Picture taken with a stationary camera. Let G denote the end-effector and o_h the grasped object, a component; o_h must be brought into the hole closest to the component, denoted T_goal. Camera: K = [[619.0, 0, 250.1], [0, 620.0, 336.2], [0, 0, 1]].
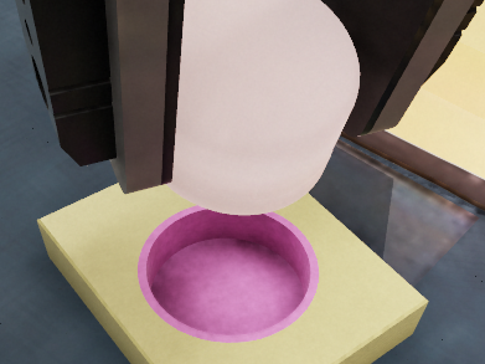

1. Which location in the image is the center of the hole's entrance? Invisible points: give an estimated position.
(229,266)
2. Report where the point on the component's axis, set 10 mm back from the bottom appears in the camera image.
(245,86)
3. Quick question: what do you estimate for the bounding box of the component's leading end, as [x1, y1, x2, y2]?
[136, 50, 329, 215]
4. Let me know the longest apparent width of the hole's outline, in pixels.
164
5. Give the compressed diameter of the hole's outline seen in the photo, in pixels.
127
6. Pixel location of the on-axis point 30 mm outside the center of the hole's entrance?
(233,152)
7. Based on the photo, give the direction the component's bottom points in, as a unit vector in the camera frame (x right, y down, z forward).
[-0.17, 0.32, 0.93]
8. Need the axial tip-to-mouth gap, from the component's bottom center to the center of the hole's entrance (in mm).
34.5
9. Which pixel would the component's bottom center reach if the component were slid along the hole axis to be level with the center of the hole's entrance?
(229,265)
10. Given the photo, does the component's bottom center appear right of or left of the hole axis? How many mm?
0.1 mm right
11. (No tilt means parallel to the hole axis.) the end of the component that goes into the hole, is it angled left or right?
left
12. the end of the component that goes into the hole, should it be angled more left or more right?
right
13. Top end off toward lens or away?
toward
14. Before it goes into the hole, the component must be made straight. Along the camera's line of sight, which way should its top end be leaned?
Away from the camera
